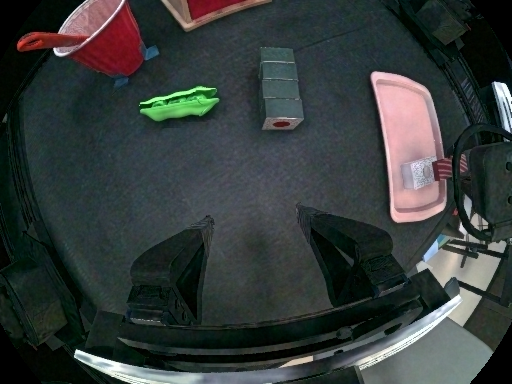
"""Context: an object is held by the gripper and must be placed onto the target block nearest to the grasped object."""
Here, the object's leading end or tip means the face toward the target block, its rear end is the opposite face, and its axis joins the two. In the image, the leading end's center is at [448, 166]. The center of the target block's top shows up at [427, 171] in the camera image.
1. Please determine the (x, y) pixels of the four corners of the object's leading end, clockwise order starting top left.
[431, 162], [459, 153], [462, 170], [434, 181]
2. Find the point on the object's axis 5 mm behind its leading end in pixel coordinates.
[450, 166]
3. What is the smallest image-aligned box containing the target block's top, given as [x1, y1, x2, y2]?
[411, 155, 440, 190]
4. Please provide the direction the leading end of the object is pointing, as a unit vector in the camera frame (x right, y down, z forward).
[0.05, -0.05, 1.00]
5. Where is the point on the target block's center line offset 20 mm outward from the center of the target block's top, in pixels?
[437, 171]
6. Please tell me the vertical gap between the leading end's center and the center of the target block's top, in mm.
32 mm
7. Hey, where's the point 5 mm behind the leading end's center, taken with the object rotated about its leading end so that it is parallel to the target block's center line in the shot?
[451, 166]
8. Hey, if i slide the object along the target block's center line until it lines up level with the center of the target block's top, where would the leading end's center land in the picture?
[431, 168]
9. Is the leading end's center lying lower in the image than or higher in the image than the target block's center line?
Higher
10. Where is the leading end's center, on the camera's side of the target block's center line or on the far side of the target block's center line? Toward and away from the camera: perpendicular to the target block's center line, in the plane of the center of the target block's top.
Far side
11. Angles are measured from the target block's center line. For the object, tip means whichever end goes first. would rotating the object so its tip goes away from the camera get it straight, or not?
no
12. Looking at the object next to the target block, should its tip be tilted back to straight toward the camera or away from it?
Its tip should be tilted back toward the camera.
